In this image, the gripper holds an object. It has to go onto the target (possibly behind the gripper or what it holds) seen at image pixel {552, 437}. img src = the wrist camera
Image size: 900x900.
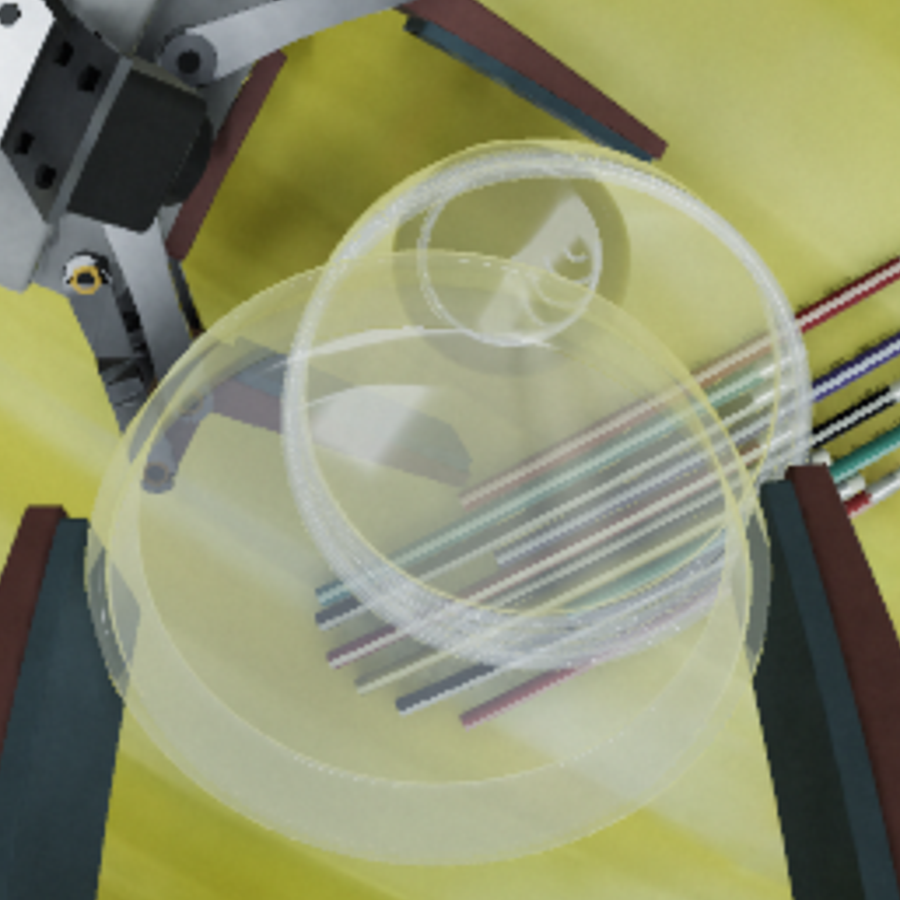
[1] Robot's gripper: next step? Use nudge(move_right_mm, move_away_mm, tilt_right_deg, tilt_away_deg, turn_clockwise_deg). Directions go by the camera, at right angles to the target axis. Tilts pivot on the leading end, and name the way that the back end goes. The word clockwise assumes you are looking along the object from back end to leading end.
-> nudge(14.5, -11.2, -1, -5, 0)
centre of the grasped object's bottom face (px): [429, 565]
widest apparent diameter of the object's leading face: 620 px
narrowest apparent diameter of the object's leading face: 538 px
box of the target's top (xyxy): [278, 158, 811, 672]
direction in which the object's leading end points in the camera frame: [0.03, -0.32, 0.95]
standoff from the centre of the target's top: 11 mm
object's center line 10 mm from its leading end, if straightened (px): [423, 607]
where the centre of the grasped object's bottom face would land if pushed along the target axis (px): [434, 526]
